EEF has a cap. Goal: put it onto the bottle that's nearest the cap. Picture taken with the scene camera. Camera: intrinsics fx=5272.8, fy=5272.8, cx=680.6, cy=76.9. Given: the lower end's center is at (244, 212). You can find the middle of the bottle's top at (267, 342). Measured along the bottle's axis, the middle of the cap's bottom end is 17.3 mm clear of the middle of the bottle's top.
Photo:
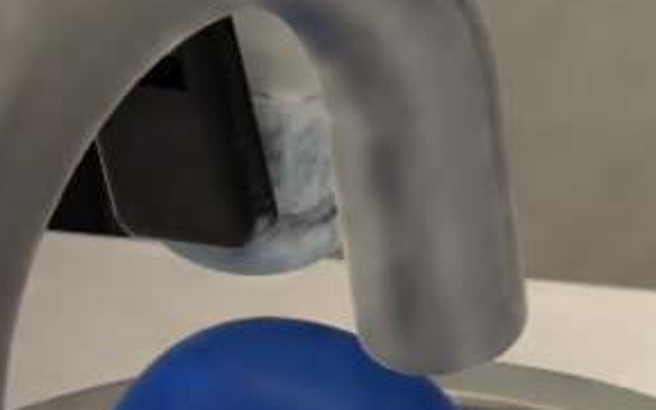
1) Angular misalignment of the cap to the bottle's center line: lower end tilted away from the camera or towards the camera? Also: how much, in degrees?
away, 8 deg

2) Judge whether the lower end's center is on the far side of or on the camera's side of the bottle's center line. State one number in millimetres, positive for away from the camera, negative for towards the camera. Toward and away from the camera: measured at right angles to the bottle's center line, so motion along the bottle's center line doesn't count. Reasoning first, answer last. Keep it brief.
Lower end at (244, 212), bottle at (267, 342)
Gap along the axis ≈ 17.3 mm
Pushed straight on, it lands at (255, 333)
Its miss has a component of 10.5 px away from the camera
Scale that way ≈ 4.22 px/mm
Offset = 10.5 / 4.22 = 2.5 mm
So: 2.5

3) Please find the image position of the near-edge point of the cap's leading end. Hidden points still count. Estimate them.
(247, 277)

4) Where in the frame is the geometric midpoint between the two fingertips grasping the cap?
(277, 183)

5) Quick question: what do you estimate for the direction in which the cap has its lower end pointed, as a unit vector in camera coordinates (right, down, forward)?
[-0.14, 0.80, 0.58]

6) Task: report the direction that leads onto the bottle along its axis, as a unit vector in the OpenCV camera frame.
[0.03, 0.88, 0.48]

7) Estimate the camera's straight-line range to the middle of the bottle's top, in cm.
65.4 cm

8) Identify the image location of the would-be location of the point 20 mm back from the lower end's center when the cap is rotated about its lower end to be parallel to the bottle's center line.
(232, 69)
